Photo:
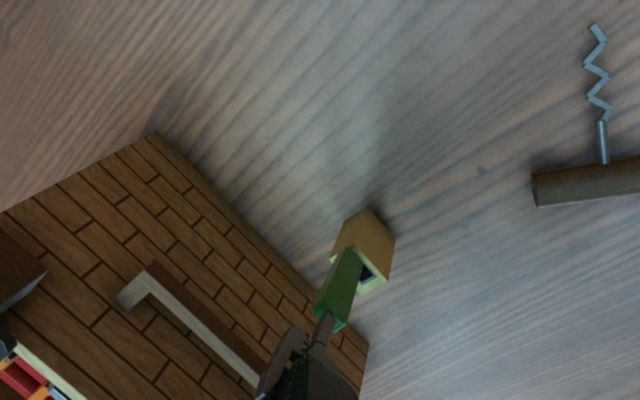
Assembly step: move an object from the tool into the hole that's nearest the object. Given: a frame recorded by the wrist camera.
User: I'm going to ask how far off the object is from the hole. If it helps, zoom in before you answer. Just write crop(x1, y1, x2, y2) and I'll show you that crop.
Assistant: crop(280, 190, 450, 360)
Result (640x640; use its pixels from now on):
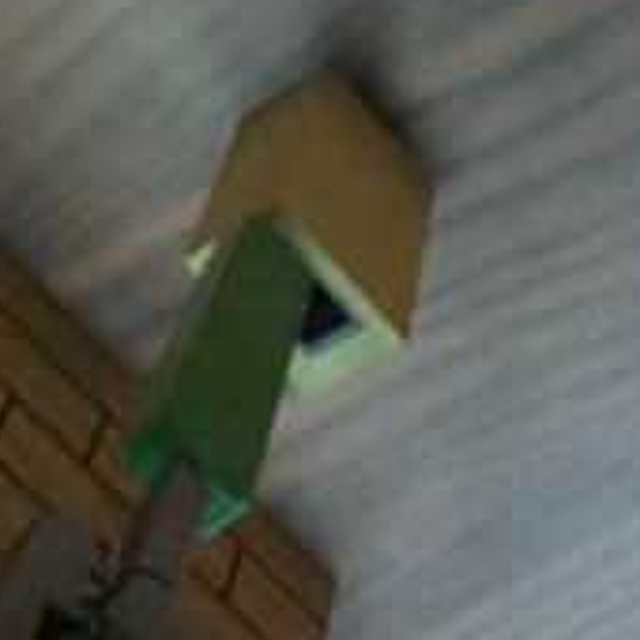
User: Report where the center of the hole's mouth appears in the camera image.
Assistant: [296, 296]
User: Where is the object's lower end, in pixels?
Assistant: [267, 254]
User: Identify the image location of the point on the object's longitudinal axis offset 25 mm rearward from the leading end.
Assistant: [239, 330]
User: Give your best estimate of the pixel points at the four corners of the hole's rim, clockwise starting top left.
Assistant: [238, 272], [285, 244], [354, 321], [306, 348]
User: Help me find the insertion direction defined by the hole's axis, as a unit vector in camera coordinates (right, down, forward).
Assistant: [0.24, -0.43, 0.87]
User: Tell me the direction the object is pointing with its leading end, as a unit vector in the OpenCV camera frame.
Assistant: [0.19, -0.21, 0.96]
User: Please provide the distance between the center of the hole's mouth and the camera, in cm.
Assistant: 22.2 cm
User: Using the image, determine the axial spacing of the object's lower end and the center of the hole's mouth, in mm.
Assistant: 5.5
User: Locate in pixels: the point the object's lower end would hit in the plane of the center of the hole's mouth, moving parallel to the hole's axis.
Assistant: [275, 230]
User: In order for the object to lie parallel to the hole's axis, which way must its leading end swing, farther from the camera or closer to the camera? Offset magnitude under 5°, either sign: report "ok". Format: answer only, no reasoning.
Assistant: closer
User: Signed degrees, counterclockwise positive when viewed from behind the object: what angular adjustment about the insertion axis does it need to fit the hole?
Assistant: -5
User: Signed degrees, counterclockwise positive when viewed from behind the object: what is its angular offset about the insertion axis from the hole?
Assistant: +5
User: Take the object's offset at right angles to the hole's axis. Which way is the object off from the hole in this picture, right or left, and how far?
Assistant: Left, 5.1 mm
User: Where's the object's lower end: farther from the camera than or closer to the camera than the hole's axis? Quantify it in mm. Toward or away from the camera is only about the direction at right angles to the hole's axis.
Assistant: 8.8 mm closer
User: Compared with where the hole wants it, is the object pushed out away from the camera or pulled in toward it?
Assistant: Pulled in
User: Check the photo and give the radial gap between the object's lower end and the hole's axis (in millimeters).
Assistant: 10.2
